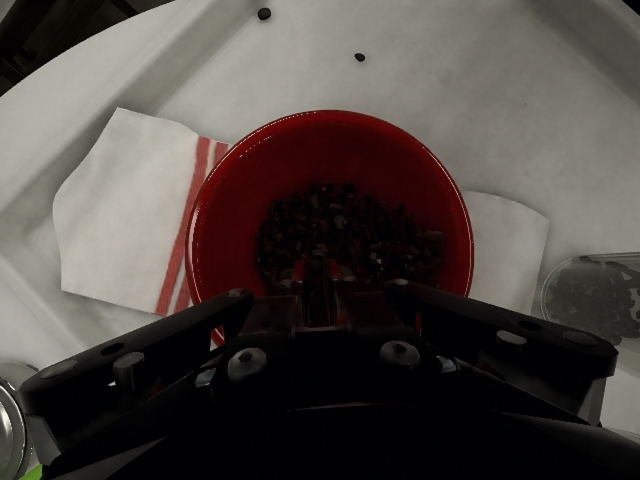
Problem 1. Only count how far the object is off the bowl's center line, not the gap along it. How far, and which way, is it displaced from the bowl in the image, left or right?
6.9 mm left
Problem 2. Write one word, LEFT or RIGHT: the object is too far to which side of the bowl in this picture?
LEFT
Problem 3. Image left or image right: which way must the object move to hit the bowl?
Image right
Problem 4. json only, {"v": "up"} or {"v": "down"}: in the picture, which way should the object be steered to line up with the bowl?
{"v": "up"}
